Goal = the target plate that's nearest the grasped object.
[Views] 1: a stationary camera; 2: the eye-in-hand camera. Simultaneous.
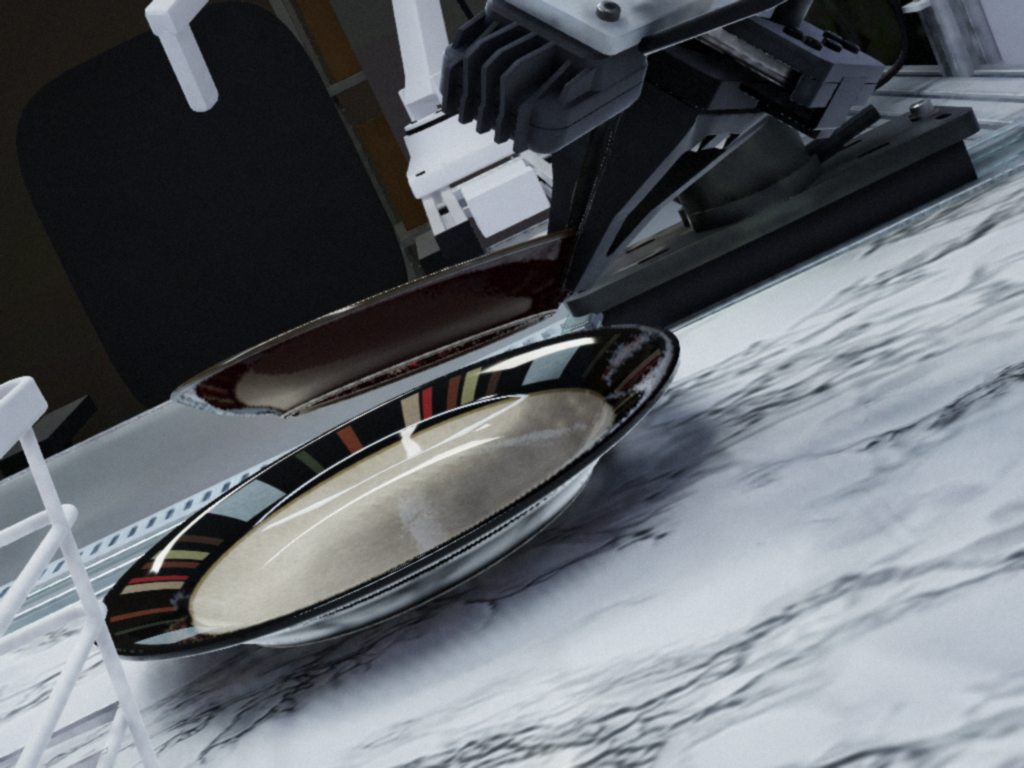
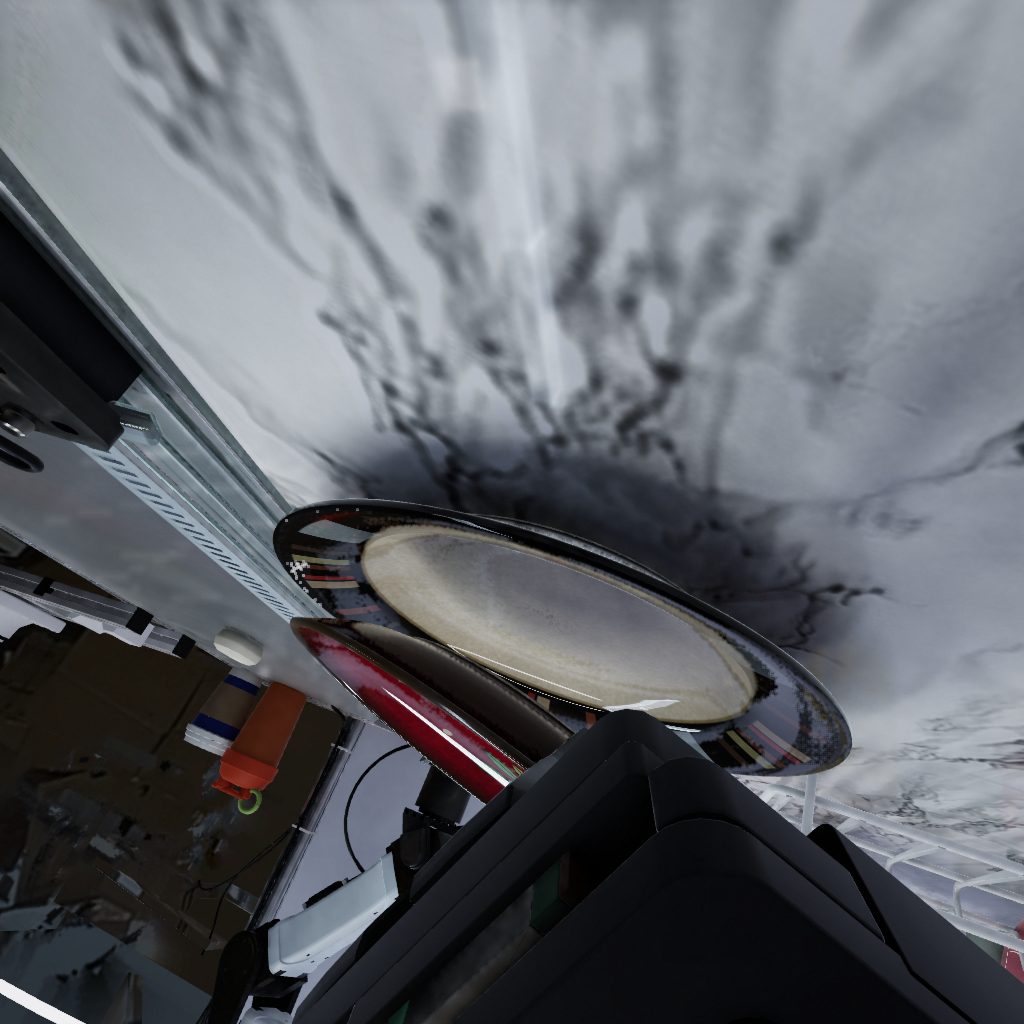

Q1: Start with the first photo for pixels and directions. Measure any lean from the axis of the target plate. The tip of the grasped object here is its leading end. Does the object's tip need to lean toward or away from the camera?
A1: It needs to lean away from the camera.
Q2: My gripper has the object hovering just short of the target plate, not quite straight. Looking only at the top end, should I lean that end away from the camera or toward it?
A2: Toward the camera.
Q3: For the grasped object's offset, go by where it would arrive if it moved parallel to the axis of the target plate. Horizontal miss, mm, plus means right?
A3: 27.7 mm
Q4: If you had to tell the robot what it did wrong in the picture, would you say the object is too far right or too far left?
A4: I'd say it's too far right.
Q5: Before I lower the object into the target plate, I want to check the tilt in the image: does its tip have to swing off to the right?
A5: Yes
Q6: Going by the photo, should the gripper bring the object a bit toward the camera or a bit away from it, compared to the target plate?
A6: A bit away from the camera, 12.3 mm.
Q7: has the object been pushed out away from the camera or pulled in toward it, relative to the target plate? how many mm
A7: pulled in toward the camera, 12.3 mm
